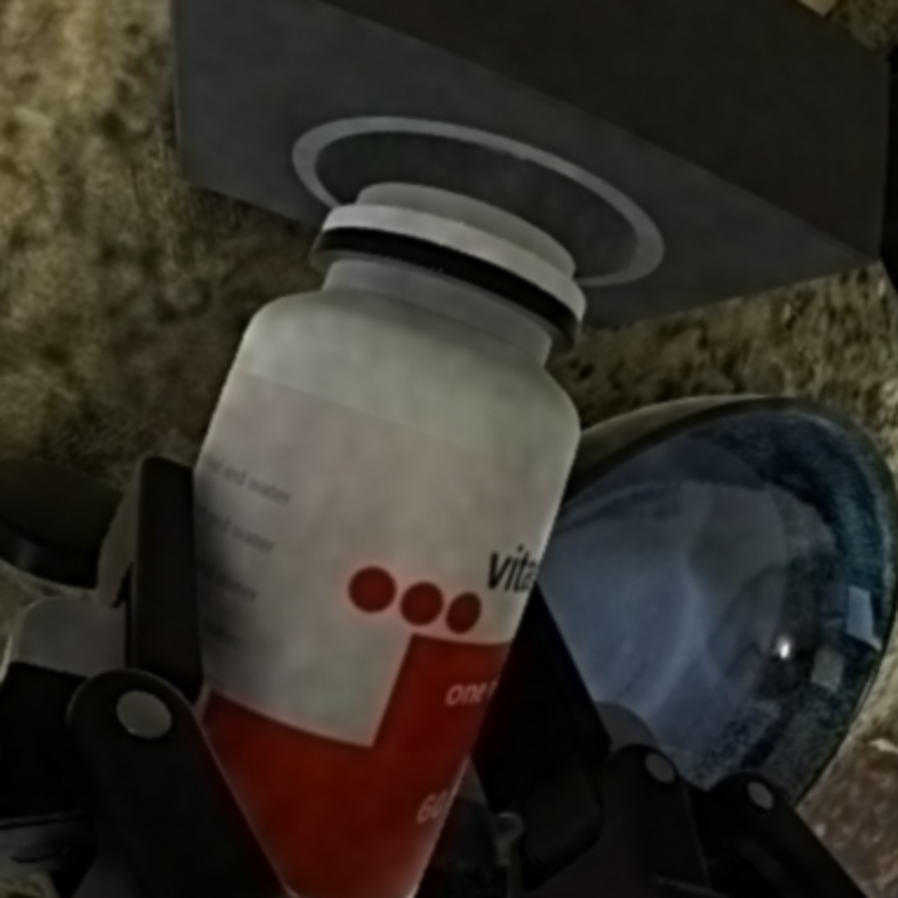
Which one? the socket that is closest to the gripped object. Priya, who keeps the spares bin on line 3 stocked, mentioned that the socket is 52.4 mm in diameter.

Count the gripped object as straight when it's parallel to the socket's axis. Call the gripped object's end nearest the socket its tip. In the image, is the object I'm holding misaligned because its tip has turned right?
Yes
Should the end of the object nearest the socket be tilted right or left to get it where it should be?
left
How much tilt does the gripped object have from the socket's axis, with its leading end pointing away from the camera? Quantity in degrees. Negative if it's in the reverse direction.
-1
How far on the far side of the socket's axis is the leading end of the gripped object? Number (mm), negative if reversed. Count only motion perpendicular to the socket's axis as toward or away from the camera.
-3.9
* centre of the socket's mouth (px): (474, 215)
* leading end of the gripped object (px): (465, 237)
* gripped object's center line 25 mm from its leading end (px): (409, 395)
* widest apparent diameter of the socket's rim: 337 px
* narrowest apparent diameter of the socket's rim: 118 px
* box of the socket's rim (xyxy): [315, 131, 640, 278]
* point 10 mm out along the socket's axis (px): (457, 275)
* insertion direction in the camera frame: [0.27, -0.94, 0.22]
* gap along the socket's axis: 5.0 mm
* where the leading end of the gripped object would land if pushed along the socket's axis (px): (474, 206)
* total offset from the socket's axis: 3.9 mm
